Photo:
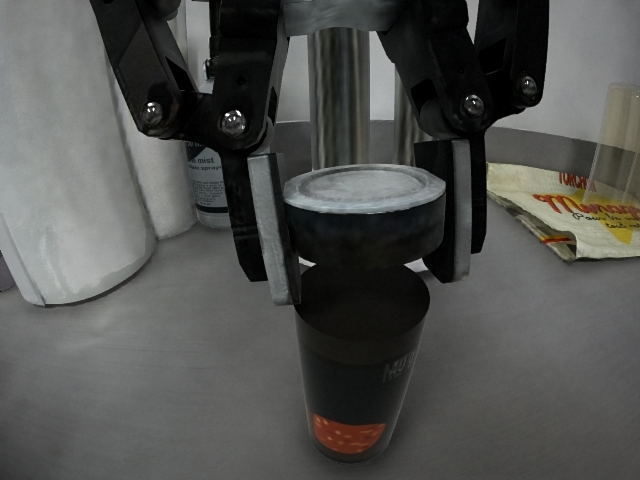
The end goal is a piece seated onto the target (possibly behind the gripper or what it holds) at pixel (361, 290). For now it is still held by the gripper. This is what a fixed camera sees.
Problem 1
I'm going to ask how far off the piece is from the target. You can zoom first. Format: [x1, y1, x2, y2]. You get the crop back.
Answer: [210, 150, 510, 450]
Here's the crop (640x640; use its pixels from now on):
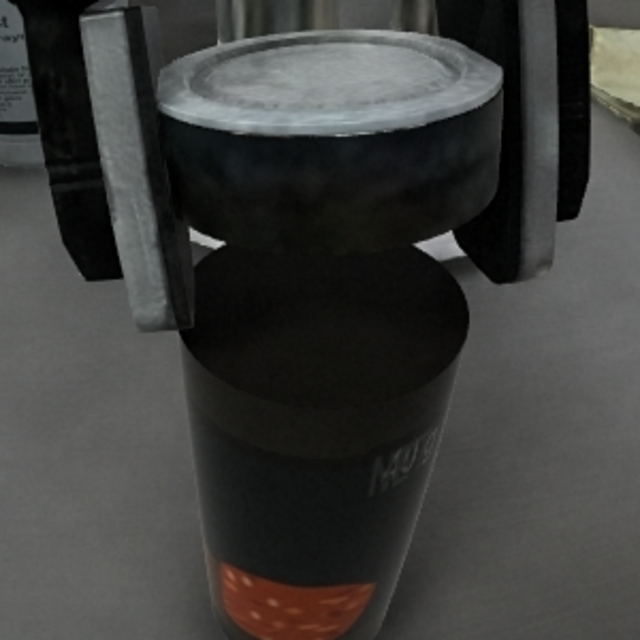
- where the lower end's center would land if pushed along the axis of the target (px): (323, 298)
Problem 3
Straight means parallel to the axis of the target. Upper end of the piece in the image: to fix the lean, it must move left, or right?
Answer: right
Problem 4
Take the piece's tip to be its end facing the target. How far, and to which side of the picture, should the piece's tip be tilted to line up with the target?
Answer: 4° to the left
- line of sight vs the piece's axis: 67 degrees
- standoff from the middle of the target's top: 19.6 mm
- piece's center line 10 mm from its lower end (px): (326, 89)
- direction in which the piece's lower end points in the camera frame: [0.09, 0.90, 0.42]
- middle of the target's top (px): (323, 300)
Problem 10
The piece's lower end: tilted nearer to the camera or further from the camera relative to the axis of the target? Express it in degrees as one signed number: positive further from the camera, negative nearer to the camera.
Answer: -3
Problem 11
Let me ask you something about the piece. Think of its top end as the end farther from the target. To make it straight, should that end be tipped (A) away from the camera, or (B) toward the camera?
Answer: B
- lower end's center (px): (330, 169)
